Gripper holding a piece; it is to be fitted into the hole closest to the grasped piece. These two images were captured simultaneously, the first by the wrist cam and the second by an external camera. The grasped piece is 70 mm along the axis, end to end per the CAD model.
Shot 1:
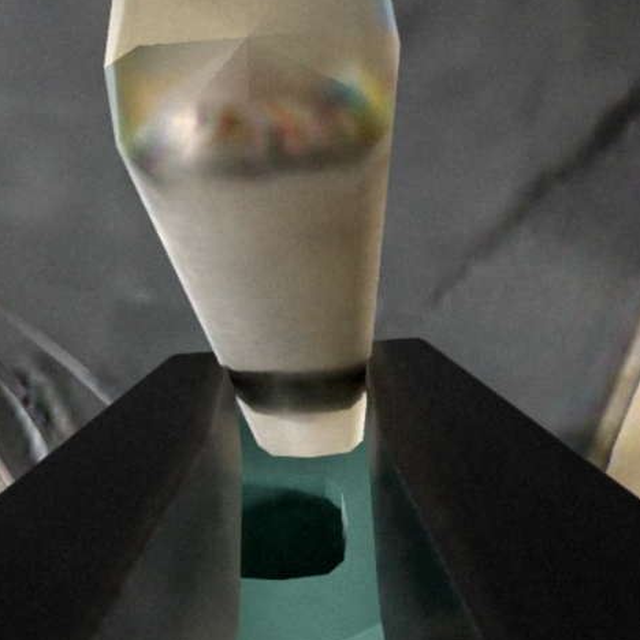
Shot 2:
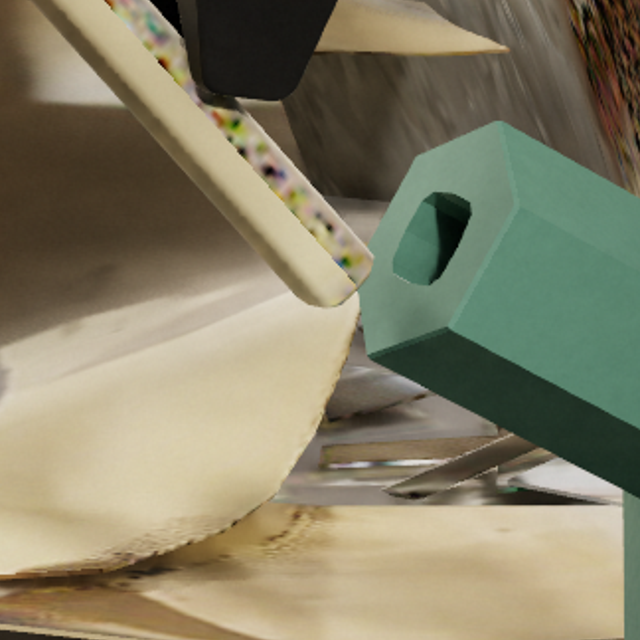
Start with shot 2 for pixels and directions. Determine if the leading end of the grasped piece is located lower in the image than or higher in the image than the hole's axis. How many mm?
9.5 mm lower
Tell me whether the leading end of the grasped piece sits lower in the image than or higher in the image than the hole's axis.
Lower
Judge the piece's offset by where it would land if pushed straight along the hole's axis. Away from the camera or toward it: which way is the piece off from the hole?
away
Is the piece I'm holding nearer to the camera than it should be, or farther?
It's farther than it should be.
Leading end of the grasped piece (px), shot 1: [309, 413]
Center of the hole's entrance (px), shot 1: [280, 526]
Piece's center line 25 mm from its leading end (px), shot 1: [299, 351]
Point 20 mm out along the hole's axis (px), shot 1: [265, 427]
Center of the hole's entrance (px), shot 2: [431, 238]
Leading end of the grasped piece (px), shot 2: [342, 285]
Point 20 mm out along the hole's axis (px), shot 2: [290, 162]
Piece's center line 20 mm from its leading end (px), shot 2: [234, 163]
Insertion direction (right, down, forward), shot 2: [0.84, 0.43, 0.33]
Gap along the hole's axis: 5.8 mm
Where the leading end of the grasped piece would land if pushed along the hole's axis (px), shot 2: [382, 306]
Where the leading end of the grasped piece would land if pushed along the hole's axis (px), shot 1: [311, 441]
